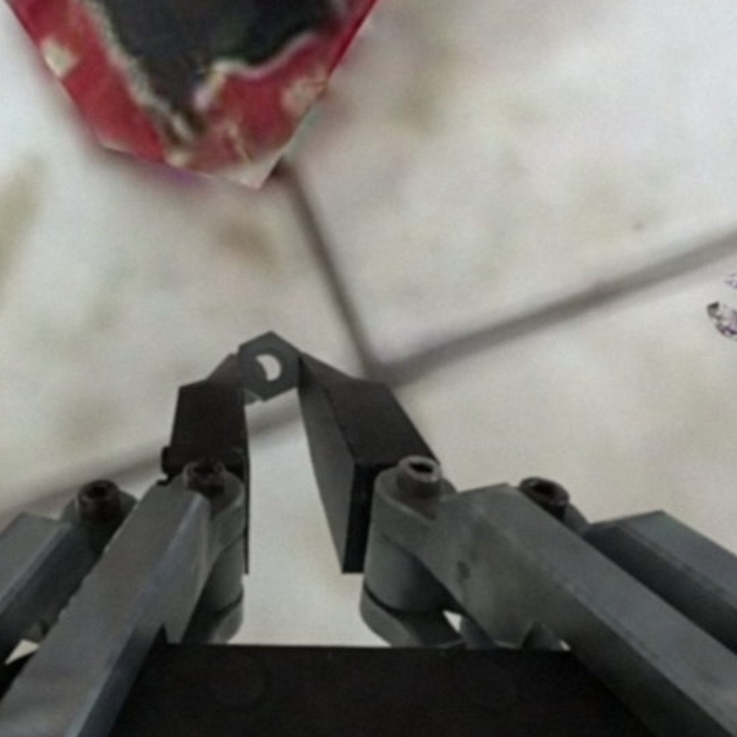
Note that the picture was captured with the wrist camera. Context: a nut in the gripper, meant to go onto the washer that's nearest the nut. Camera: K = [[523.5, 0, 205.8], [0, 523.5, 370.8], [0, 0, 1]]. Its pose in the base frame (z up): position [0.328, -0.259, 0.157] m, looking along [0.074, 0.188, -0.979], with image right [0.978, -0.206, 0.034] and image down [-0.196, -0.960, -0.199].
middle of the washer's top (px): (241, 379)
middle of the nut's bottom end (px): (265, 369)
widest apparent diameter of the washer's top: 53 px
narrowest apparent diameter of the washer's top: 51 px
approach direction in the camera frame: [-0.03, 0.20, 0.98]
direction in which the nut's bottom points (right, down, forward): [0.03, 0.12, 0.99]
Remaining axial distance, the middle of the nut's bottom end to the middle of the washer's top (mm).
Unclear when looking along the axis: about 16 to 33 mm. A look from the side would help.
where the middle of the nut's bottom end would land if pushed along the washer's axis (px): (253, 386)
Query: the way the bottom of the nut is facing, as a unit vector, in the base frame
[0.08, 0.07, -0.99]
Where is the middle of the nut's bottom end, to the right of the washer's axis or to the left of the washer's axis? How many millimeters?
right, 4 mm
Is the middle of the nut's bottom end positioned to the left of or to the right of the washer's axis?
right
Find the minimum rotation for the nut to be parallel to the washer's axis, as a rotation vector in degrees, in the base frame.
[-4, 5, 0]
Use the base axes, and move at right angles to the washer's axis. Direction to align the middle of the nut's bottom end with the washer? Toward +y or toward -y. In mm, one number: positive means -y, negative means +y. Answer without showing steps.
-3
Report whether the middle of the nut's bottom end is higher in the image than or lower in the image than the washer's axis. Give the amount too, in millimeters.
lower, 2 mm
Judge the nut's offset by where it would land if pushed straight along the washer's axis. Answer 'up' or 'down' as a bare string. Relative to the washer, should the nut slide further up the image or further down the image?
up
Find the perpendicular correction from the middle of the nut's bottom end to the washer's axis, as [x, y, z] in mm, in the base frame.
[-3.0, 2.8, 0.0]
